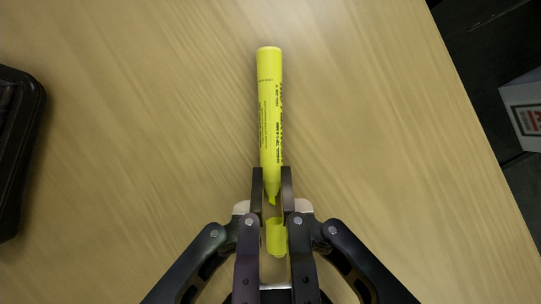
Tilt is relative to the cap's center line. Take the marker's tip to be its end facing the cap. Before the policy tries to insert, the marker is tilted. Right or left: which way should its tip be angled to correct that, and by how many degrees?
Right, 5.8 degrees
